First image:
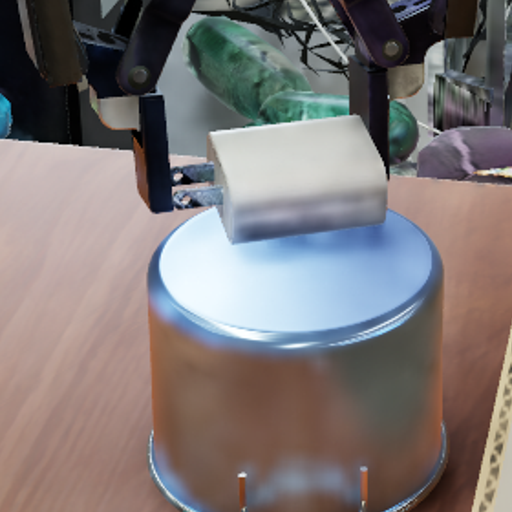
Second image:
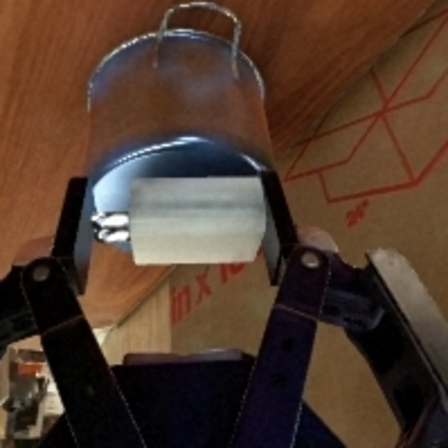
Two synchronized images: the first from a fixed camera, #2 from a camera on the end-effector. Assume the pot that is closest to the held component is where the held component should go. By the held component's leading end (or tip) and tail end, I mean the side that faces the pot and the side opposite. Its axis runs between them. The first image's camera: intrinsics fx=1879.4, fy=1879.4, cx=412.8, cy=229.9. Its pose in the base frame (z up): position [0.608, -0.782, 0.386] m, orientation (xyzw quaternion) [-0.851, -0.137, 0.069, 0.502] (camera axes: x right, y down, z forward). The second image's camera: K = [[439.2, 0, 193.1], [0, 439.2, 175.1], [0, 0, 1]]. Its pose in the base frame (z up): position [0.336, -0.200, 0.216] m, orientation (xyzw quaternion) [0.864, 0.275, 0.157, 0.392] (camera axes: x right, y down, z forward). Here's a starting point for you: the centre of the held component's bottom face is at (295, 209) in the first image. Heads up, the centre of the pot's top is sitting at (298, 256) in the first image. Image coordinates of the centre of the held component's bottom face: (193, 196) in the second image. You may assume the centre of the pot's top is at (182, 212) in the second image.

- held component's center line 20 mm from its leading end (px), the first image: (296, 155)
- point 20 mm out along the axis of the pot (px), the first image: (297, 197)
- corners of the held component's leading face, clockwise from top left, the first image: (209, 191), (356, 172), (383, 228), (231, 249)
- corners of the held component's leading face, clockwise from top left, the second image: (131, 175), (258, 173), (246, 214), (137, 215)
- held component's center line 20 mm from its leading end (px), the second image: (196, 241)
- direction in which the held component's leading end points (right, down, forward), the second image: [-0.04, -0.83, 0.55]
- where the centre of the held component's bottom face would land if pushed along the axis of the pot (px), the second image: (193, 185)
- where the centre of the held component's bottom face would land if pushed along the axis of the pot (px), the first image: (295, 225)

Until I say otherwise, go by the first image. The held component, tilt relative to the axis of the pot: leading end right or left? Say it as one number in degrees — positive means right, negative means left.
-1.0

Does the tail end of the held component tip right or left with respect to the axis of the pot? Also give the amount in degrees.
right, 1.0 deg

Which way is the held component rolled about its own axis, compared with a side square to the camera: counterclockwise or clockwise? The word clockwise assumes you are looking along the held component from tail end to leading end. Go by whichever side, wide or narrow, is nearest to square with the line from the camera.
counterclockwise

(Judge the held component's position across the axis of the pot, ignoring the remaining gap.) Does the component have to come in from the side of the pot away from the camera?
Yes

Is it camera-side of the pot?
No.

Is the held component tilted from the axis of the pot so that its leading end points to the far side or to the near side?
far side

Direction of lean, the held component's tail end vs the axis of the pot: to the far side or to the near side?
near side
